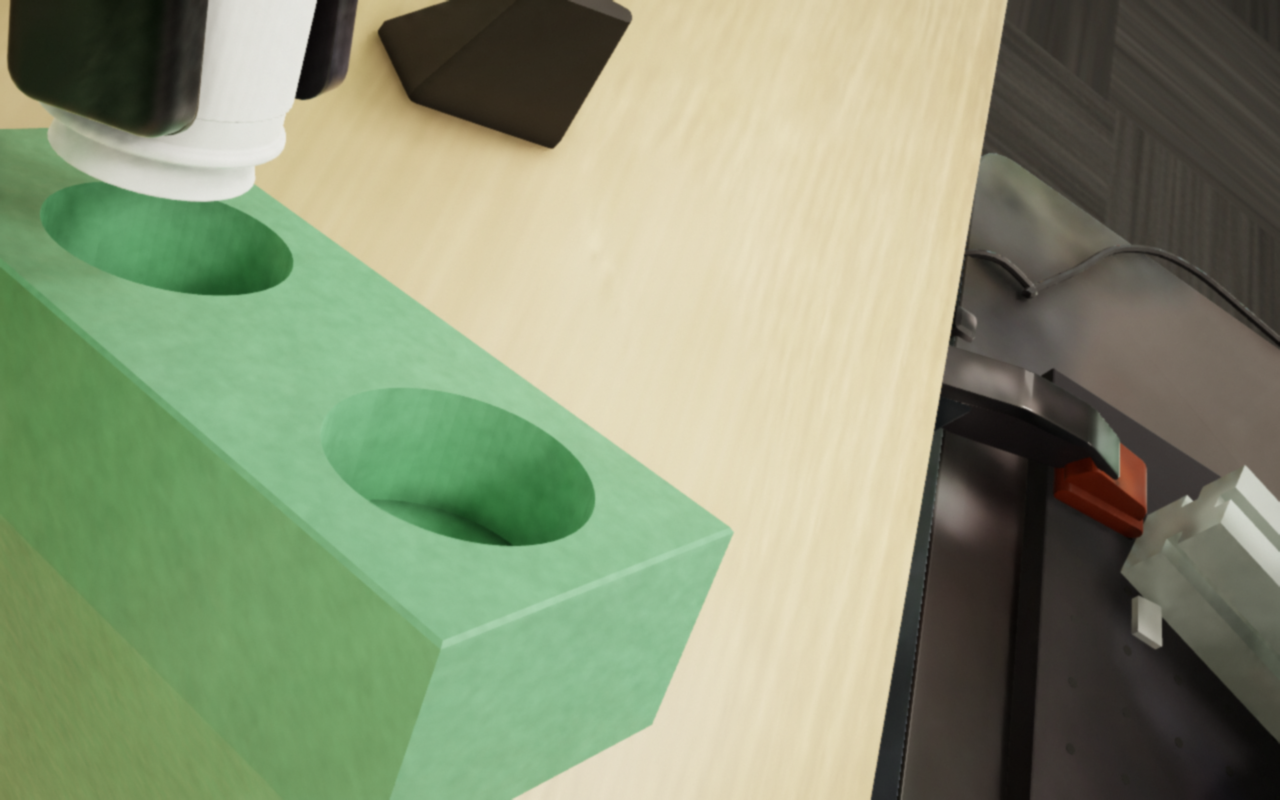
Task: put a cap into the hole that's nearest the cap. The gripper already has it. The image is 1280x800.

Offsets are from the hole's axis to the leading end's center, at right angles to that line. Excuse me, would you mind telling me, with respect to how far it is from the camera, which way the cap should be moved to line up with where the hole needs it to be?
Farther from the camera
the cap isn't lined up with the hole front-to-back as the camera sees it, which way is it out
forward, toward the camera
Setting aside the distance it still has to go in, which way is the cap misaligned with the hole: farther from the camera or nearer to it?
Nearer
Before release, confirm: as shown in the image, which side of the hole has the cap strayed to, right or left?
Left
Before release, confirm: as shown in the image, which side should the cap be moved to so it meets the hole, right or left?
Right
